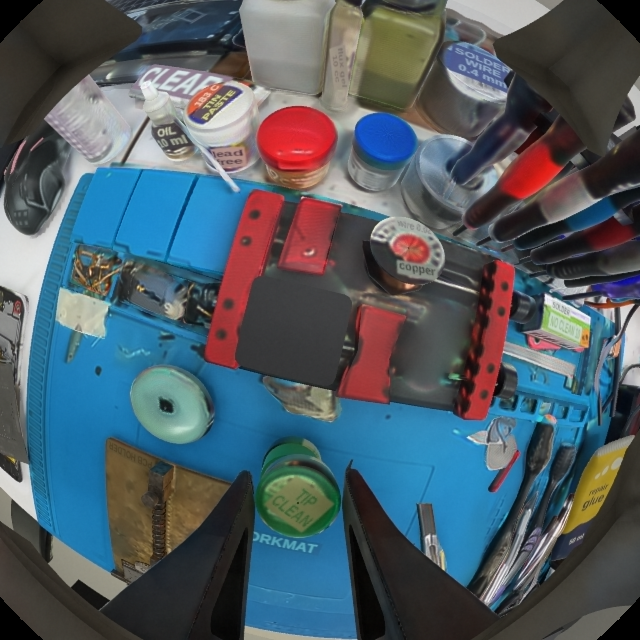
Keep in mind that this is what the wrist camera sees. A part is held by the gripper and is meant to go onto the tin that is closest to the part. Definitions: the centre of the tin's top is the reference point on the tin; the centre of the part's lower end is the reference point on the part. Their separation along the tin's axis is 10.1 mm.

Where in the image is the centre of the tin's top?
(290, 481)

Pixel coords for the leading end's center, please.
(298, 489)

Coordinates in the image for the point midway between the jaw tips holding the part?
(298, 481)

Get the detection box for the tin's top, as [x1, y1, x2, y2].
[260, 454, 321, 506]

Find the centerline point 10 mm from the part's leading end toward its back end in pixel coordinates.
(298, 496)

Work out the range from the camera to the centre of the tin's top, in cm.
13.0 cm

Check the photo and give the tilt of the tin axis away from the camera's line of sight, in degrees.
29

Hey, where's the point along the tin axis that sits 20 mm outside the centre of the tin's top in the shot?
(288, 506)

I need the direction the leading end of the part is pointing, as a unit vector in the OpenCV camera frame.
[-0.05, 0.30, 0.95]

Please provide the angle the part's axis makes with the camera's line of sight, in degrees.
16

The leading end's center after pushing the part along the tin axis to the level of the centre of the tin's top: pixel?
(299, 478)

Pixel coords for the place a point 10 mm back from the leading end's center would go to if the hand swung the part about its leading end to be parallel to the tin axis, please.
(298, 502)

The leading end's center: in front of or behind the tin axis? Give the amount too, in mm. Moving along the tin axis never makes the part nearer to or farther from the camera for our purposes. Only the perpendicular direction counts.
2.2 mm in front

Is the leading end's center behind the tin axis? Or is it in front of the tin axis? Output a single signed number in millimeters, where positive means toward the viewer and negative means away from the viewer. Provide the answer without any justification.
2.2

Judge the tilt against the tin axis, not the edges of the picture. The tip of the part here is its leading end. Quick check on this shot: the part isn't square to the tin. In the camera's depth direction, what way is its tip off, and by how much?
Away from the camera, 14°
